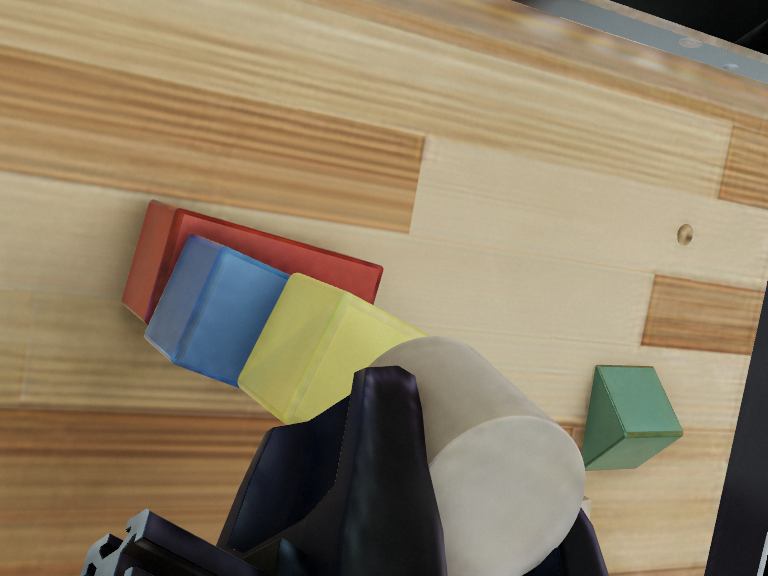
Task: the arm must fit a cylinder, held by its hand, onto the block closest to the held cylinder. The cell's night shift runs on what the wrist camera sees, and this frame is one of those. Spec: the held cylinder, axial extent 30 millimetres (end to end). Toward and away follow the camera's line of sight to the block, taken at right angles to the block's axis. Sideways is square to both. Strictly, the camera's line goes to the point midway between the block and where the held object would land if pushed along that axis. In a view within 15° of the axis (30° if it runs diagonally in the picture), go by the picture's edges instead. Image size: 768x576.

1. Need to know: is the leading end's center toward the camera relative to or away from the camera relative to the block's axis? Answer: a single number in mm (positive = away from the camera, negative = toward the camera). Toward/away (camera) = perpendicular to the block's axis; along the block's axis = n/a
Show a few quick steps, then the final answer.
Leading end at (421, 411), block at (373, 384)
Gap along the axis ≈ 30.3 mm
Pushed straight on, it lands at (344, 368)
Its miss has a component of 33.3 px toward the camera
Scale that way ≈ 4.23 px/mm
Offset = 33.3 / 4.23 = 7.9 mm
=> -7.9
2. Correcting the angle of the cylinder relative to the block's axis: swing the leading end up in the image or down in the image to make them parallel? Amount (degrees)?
12° down
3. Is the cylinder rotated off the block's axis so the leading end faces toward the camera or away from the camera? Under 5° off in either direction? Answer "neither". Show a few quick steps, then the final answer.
Leading end at (421, 411)
20 mm back along its center line: (470, 470)
If it were straight, that would be at (487, 449)
The difference has a component of 3.0 px toward the camera
At about 5.14 px/mm, that's 3.0 / 5.14 = 0.6 mm
Its rear end leans asin(0.6 / 20) = 2° that way, so its leading end points away from the camera
=> neither
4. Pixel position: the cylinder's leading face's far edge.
(478, 444)
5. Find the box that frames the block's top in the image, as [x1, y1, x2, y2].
[282, 292, 457, 471]
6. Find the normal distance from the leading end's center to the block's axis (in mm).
7.9
